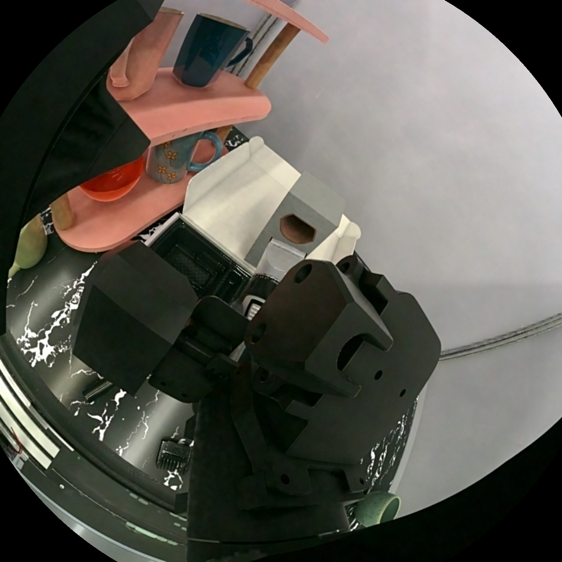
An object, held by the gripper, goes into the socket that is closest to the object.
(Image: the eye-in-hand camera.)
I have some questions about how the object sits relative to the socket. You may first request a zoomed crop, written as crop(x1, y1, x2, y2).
crop(170, 150, 420, 400)
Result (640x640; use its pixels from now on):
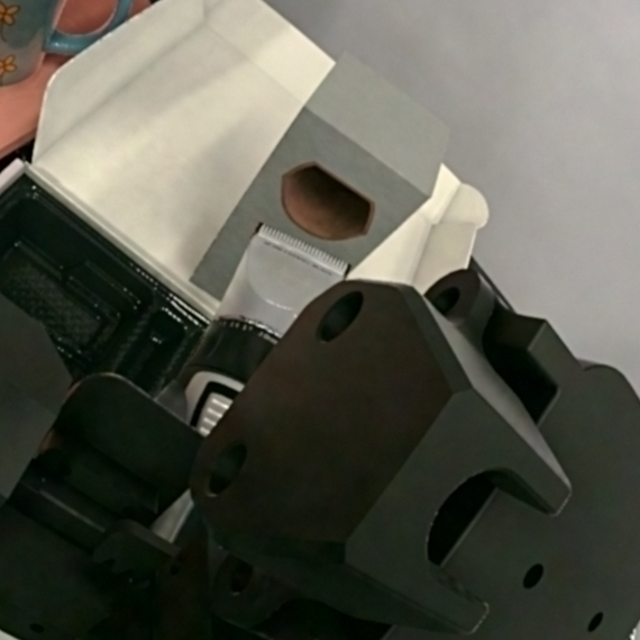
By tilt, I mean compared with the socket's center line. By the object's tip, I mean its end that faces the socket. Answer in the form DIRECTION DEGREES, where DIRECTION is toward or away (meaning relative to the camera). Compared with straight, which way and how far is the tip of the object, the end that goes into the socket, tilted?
toward 3
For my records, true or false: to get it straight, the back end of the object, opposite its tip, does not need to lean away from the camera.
True
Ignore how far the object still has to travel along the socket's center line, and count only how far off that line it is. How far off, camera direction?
4.6 mm too close to the camera.
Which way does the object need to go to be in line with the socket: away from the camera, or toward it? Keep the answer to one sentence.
It needs to go away from the camera.
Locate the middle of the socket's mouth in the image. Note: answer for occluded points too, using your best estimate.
(325,204)
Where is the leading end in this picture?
(306,242)
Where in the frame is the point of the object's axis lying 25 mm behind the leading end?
(284,285)
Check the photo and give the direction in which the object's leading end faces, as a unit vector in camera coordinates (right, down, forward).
[0.36, -0.77, 0.53]
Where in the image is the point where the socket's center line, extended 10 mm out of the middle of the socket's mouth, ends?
(318,217)
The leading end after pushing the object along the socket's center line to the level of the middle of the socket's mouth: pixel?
(329,197)
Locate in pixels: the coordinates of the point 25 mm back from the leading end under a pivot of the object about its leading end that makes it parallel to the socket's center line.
(285,283)
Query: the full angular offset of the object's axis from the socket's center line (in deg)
3
